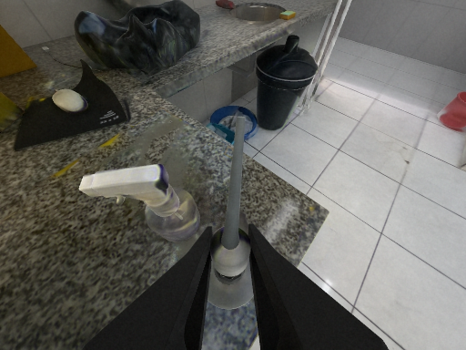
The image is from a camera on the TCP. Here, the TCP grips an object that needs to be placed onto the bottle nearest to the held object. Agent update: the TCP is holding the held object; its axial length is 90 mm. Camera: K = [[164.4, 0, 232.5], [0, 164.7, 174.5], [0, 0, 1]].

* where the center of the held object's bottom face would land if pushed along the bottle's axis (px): [230, 256]
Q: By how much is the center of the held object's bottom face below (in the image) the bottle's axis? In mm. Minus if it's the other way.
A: -5
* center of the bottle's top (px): [229, 264]
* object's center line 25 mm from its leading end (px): [230, 239]
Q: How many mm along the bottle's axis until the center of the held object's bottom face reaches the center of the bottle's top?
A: Can't tell exactly when looking along the axis: roughly 0 to 9 mm. A look from the side would help.
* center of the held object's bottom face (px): [230, 255]
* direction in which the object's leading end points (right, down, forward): [-0.01, 0.72, 0.69]
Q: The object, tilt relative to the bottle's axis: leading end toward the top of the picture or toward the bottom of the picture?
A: down
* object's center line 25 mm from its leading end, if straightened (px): [231, 250]
